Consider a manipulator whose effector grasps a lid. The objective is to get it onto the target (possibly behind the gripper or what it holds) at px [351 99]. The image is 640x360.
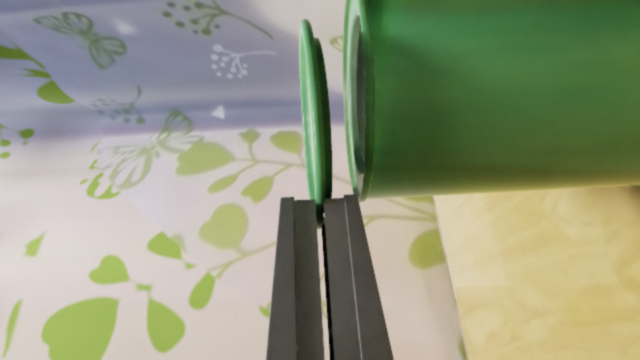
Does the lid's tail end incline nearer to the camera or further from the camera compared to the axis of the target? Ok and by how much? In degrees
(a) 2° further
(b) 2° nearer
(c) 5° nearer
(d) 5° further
c
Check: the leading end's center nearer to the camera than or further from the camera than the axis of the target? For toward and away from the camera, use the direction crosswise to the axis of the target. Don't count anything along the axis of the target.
Nearer
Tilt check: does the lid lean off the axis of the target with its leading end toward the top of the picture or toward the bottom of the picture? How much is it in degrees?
0°
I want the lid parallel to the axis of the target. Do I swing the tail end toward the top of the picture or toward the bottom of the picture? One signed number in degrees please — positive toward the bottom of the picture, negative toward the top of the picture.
0
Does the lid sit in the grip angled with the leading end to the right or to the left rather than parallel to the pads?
Right
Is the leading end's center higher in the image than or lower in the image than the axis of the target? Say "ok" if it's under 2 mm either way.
Lower
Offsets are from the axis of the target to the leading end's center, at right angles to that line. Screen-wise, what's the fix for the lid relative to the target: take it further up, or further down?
Take it further up on the screen.
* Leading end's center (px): (320,128)
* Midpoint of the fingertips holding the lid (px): (318,216)
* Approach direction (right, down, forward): [1.00, -0.05, -0.01]
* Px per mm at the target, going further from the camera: 0.2
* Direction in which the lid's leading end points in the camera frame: [0.99, -0.08, 0.08]
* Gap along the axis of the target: 16.1 mm
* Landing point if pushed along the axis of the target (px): (357,126)
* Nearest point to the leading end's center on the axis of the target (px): (319,101)
